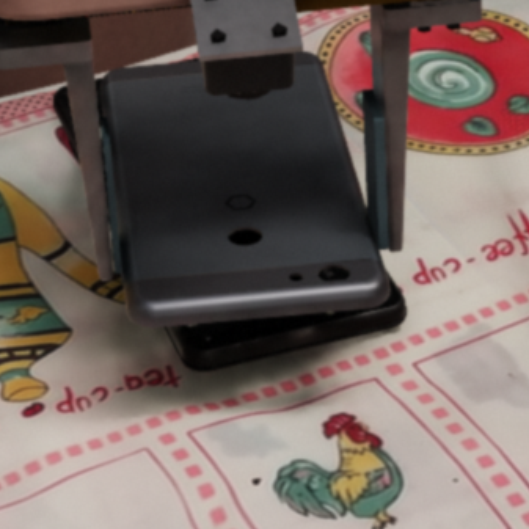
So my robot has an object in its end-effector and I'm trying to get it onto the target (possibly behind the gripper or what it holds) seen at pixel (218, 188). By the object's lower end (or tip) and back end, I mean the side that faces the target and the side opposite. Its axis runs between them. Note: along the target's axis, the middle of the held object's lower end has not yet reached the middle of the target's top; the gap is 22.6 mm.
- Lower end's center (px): (232, 184)
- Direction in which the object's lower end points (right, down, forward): [0.10, 0.86, 0.50]
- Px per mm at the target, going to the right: 3.0
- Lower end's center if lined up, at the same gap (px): (218, 134)
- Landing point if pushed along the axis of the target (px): (231, 239)
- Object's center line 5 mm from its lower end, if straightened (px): (232, 171)
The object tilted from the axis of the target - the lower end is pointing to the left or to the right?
Right
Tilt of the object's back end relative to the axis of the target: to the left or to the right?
Left
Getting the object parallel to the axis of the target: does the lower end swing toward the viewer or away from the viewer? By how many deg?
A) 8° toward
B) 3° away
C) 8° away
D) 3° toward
C
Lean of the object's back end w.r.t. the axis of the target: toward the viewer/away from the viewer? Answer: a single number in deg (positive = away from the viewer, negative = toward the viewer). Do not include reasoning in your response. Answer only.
8
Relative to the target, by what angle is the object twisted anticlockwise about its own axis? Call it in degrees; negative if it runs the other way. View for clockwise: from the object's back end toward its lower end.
-14
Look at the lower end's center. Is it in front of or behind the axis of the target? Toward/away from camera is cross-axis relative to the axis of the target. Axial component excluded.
In front
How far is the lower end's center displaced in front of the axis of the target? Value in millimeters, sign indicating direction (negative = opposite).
25.7
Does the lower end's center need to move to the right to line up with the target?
No
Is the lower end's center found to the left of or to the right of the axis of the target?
Right
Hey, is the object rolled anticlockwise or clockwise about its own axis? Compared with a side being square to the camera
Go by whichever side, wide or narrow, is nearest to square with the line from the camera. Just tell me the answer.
Anticlockwise
